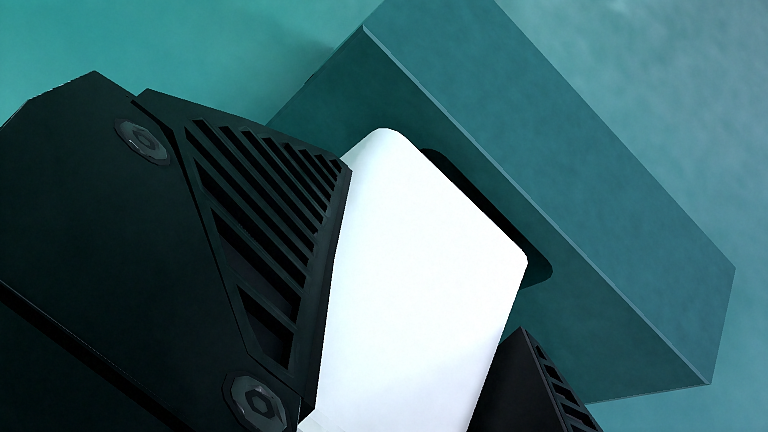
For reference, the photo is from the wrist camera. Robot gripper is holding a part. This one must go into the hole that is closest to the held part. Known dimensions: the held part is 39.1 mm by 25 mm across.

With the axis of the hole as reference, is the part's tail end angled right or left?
right
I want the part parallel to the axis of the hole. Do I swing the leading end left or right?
right
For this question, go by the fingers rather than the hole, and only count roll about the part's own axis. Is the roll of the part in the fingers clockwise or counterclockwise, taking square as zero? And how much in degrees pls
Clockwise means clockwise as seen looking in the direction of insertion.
0°
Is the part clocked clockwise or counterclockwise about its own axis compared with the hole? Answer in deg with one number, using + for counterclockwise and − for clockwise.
0
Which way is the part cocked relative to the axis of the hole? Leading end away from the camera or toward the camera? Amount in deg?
away, 4°
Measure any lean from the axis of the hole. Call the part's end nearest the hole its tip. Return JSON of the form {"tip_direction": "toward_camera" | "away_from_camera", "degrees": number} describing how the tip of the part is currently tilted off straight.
{"tip_direction": "away_from_camera", "degrees": 4}
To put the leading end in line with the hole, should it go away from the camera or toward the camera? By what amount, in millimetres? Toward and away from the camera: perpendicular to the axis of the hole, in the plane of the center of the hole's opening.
away, 17.7 mm
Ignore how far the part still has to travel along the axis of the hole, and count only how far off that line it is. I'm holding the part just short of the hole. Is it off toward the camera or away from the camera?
It's off toward the camera.
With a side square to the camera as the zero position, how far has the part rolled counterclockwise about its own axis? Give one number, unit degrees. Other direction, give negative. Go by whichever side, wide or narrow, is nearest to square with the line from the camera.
-21
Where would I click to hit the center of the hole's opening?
(457, 230)
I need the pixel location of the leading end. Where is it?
(423, 217)
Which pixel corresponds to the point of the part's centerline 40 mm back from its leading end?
(333, 384)
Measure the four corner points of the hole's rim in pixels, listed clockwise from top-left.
(361, 189), (430, 141), (562, 274), (480, 304)
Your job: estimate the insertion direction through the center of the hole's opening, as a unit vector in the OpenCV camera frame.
[0.45, -0.65, 0.61]
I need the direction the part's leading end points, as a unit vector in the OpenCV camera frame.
[0.39, -0.65, 0.66]
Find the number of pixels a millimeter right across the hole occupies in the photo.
4.4
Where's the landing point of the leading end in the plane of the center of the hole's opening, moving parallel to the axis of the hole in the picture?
(456, 165)
